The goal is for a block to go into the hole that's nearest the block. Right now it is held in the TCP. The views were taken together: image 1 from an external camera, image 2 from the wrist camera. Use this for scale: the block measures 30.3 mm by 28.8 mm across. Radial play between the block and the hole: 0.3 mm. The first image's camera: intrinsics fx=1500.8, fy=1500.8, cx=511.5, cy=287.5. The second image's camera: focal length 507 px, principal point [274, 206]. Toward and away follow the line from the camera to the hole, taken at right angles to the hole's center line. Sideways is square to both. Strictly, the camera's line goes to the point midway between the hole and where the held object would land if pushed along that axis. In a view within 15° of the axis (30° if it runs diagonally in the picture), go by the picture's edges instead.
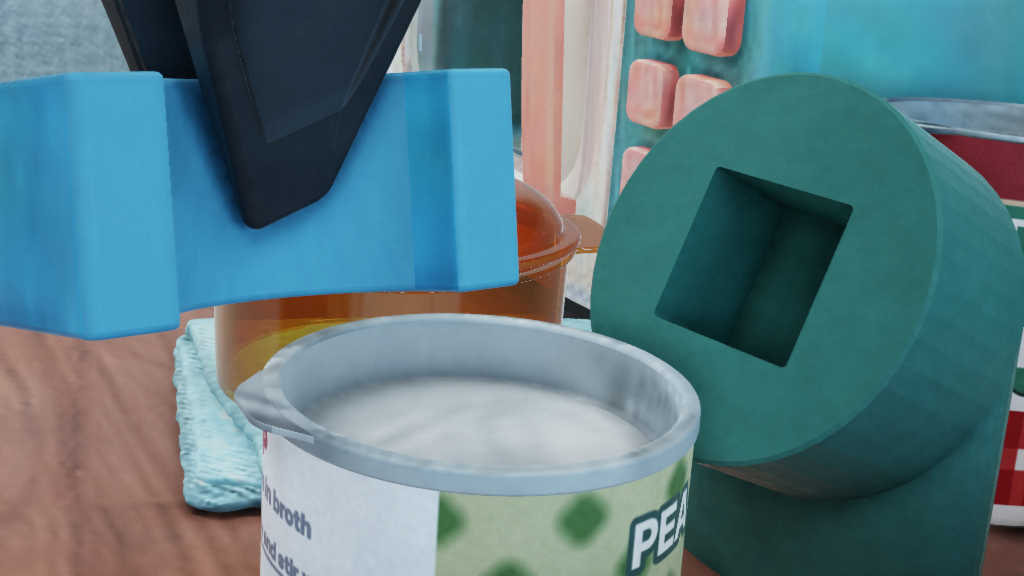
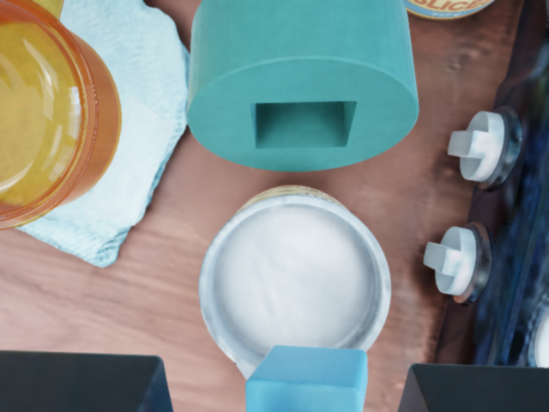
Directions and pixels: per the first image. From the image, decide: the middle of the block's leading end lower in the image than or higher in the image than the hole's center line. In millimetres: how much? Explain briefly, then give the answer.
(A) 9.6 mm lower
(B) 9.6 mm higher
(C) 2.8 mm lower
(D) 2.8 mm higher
Leading end at [449, 177], hole at [749, 262]
Gap along the axis ≈ 70.6 mm
Pushed straight in, it lands at [728, 314]
Its miss has a component of 55.3 px down in the image
Scale that way ≈ 5.78 px/mm
Offset = 55.3 / 5.78 = 9.6 mm
Final answer: A

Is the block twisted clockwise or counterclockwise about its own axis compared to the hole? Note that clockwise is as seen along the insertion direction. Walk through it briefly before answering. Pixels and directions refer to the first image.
Across its leading end, its midline runs from [444, 74] to [454, 279]
Matched to the hole, that would run from [459, 76] to [440, 276]
So it's rolled about 13° counterclockwise
Final answer: Counterclockwise
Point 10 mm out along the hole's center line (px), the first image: [717, 245]
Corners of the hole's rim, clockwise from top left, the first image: [717, 165], [854, 206], [784, 368], [652, 315]
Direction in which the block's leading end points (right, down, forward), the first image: [0.76, -0.10, 0.65]
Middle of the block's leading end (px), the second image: [310, 363]
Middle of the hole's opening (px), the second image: [302, 127]
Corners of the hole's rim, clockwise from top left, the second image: [249, 103], [357, 100], [346, 146], [255, 148]
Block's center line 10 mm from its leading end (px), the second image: [310, 397]
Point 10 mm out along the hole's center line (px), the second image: [303, 155]
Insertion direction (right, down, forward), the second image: [-0.01, -0.94, 0.34]
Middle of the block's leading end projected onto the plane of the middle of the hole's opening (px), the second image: [302, 141]
